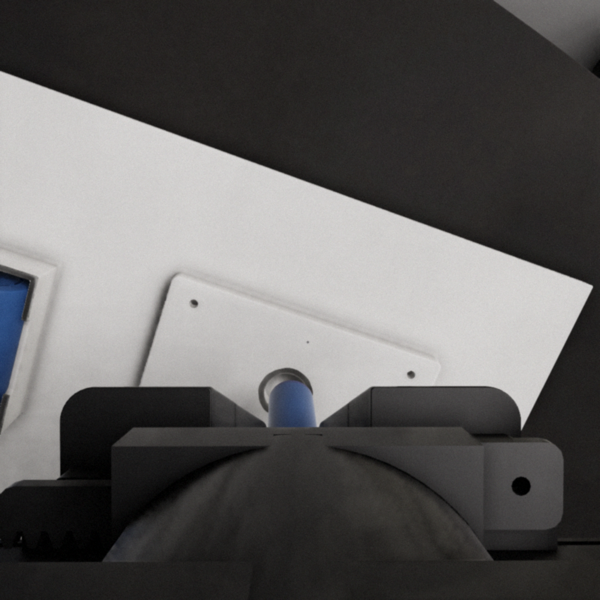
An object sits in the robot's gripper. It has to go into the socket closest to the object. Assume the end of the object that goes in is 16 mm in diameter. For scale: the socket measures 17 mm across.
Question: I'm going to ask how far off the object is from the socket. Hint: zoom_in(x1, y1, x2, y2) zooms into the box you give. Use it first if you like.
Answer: zoom_in(220, 330, 350, 460)
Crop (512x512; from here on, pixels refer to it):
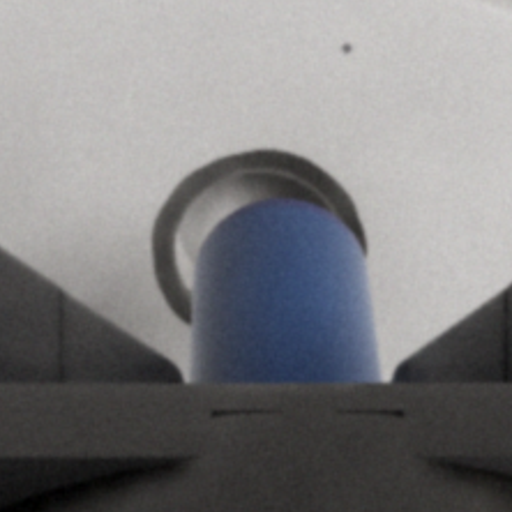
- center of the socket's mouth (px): [258, 250]
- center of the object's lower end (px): [280, 277]
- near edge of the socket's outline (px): [257, 171]
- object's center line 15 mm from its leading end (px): [282, 350]
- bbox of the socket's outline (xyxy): [175, 172, 341, 326]
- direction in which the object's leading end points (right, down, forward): [-0.03, -0.24, 0.97]
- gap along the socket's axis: 22 mm
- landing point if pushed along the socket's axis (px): [278, 182]
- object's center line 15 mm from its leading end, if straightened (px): [283, 354]
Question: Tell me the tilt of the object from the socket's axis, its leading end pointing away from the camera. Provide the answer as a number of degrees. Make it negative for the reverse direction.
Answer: 1
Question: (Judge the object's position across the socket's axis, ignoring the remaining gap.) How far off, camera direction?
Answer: 7 mm too close to the camera.
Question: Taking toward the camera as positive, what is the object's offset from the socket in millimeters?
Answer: 7 mm
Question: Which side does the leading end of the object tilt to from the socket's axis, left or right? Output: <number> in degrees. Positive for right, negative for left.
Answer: 0
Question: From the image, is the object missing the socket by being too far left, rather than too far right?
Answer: No
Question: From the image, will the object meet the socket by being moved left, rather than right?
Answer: Yes
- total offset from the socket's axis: 8 mm
